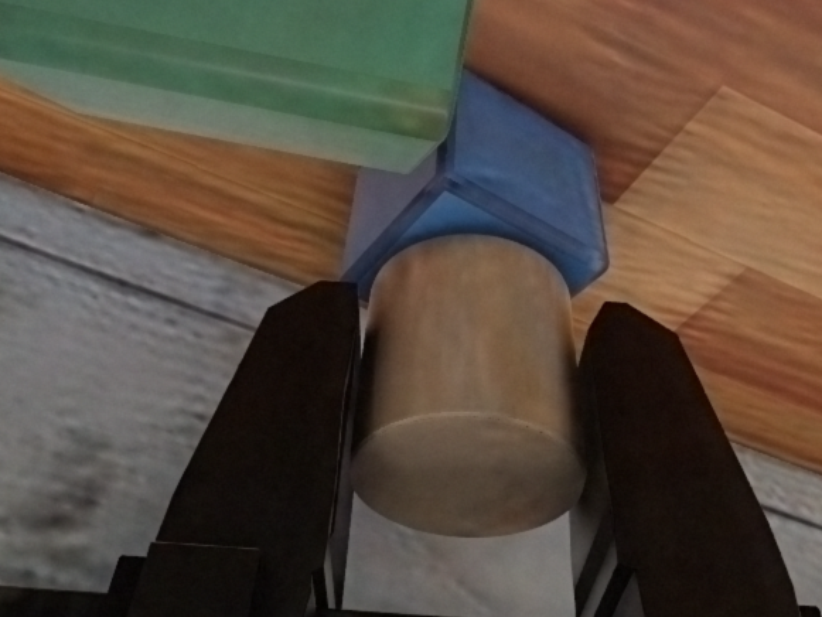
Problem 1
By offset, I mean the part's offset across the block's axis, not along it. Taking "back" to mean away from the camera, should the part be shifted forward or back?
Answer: forward
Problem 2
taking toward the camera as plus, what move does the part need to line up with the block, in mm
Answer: +2.4 mm
